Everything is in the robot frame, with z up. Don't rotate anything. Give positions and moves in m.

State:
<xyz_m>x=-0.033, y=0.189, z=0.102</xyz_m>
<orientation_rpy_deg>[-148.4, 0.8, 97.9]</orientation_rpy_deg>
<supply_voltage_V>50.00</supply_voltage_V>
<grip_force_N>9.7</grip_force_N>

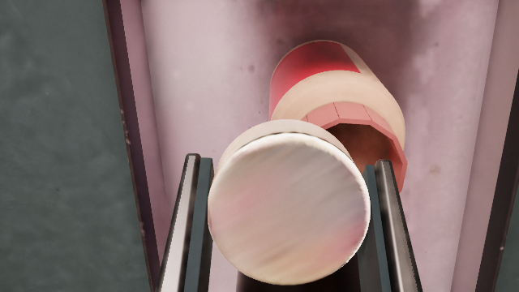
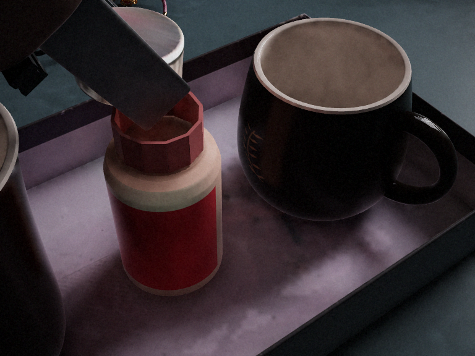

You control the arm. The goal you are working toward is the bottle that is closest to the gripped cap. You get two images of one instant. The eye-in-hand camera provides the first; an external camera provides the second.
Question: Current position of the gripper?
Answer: x=-0.033, y=0.189, z=0.102
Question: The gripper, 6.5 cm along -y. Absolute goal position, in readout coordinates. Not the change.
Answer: x=-0.033, y=0.124, z=0.102
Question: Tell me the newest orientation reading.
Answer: [-148.4, 0.8, 97.9]
